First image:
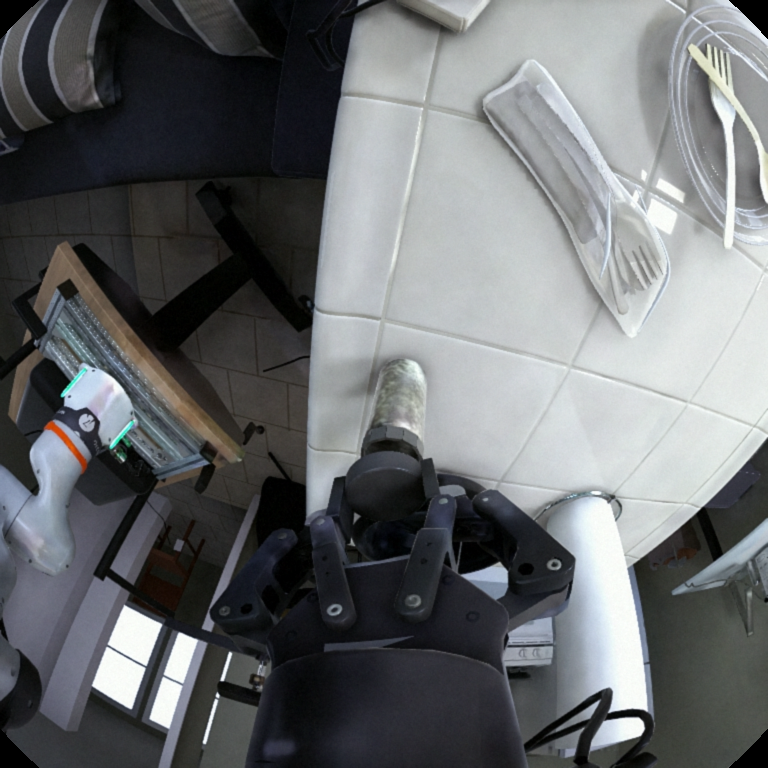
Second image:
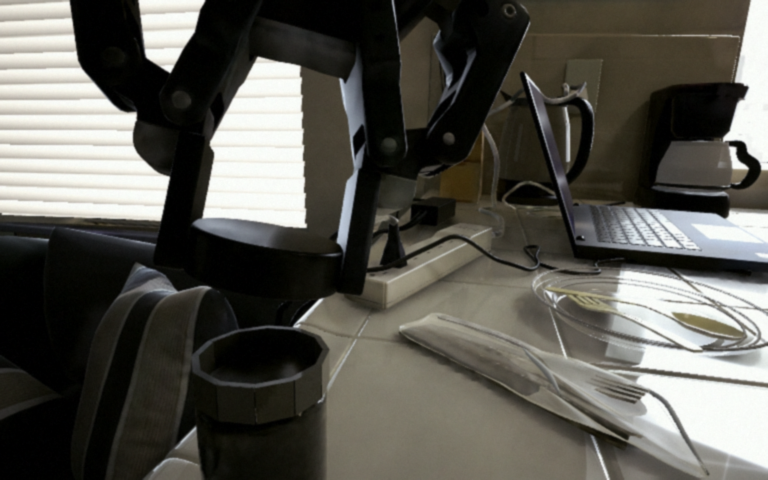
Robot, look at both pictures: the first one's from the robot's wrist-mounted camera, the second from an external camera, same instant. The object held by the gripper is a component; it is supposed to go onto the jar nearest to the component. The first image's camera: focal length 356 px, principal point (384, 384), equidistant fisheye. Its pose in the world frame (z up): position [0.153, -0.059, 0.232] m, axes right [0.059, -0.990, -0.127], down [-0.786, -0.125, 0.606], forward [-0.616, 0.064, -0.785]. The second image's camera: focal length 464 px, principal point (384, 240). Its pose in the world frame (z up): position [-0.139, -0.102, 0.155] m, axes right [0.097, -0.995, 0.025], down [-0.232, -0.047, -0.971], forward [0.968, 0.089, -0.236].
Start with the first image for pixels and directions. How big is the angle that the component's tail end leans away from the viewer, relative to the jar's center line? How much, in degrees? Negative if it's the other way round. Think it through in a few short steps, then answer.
Leading end at (385, 480)
10 mm back along its center line: (386, 493)
If it were straight, that would be at (383, 494)
The difference has a component of 1.3 px toward the viewer
At about 1.01 px/mm, that's 1.3 / 1.01 = 1.3 mm
Its tail end leans asin(1.3 / 10) = 7° that way, so its leading end points away from the viewer
So: -7
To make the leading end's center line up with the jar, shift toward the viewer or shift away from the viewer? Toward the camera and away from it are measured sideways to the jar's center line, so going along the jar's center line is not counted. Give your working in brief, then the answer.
The first image: leading end at (385, 480), jar at (391, 459)
The second image: leading end at (263, 276), jar at (261, 351)
Let g be the gap along the axis, d the offset away from the first image's camera, and s the offset to the right in the first image
s ≈ -1.4 mm
In the first image it looks 12.0 mm out along the axis: 0.77 g + 0.64 d = 12.0
In the second image it looks 22.0 mm out along the axis: 0.89 g - 0.41 d - 0.17 s = 22.0
Solving: g = 21.3 mm, d = -6.9 mm
So: Away
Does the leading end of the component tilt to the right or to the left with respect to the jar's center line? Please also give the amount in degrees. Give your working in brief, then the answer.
Leading end at (385, 480)
10 mm back along its center line: (386, 493)
If it were straight, that would be at (383, 494)
The difference has a component of 3.1 px to the right
At about 1.83 px/mm, that's 3.1 / 1.83 = 1.7 mm
Its tail end leans asin(1.7 / 10) = 10° that way, so its leading end points to the left
So: Left, 10 degrees
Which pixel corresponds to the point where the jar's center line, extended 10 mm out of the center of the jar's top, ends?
(389, 472)
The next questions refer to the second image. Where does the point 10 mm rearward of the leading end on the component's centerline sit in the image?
(269, 243)
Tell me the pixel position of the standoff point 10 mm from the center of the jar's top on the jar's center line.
(260, 320)
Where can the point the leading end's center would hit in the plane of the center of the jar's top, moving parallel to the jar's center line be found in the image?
(265, 341)
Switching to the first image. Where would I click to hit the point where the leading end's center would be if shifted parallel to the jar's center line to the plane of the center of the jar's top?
(389, 452)
